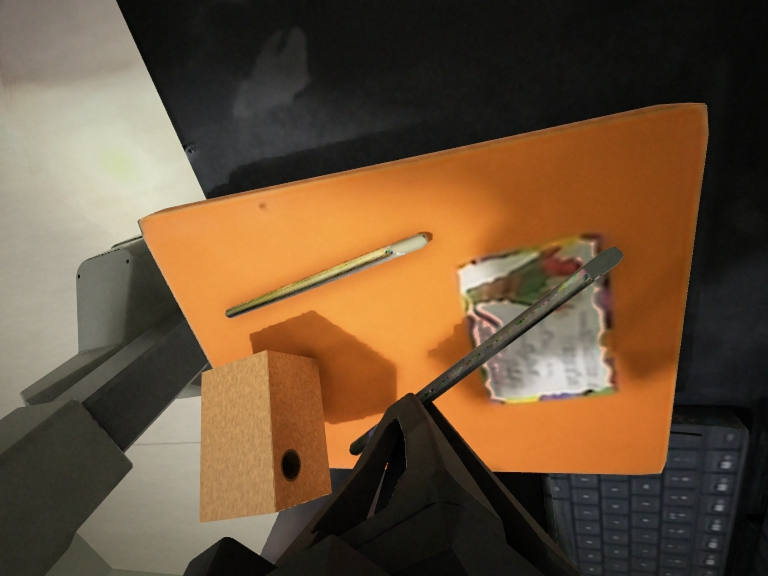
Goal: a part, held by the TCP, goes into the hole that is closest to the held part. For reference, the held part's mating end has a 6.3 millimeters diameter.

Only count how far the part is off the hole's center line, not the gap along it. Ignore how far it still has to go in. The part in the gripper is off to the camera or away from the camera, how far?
Away from the camera, 5.0 mm.
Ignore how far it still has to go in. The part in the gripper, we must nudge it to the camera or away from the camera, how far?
To the camera, 5.0 mm.
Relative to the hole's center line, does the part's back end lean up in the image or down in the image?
Up
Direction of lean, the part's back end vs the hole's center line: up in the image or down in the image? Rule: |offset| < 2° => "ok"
Up
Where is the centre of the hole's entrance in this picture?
(291, 465)
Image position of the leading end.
(351, 451)
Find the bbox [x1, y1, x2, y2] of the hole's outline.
[282, 451, 299, 479]
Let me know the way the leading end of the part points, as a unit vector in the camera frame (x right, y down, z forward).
[-0.72, 0.64, 0.27]
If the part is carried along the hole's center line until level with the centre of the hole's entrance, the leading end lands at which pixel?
(298, 462)
